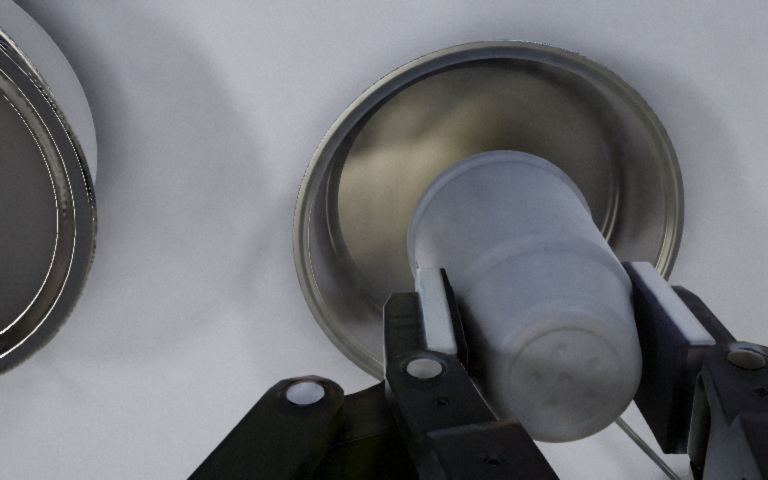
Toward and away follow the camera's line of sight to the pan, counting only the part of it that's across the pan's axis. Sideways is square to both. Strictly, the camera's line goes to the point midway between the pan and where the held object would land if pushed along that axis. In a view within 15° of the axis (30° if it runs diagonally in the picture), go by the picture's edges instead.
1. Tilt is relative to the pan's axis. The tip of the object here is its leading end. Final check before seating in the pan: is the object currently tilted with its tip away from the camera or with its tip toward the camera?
It is tilted with its tip 4.9° away from the camera.
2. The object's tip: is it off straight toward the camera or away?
Away, by 4.9°.
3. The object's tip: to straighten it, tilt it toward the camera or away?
Toward, by 4.9°.
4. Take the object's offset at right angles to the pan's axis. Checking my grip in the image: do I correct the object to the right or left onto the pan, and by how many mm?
Left, 2 mm
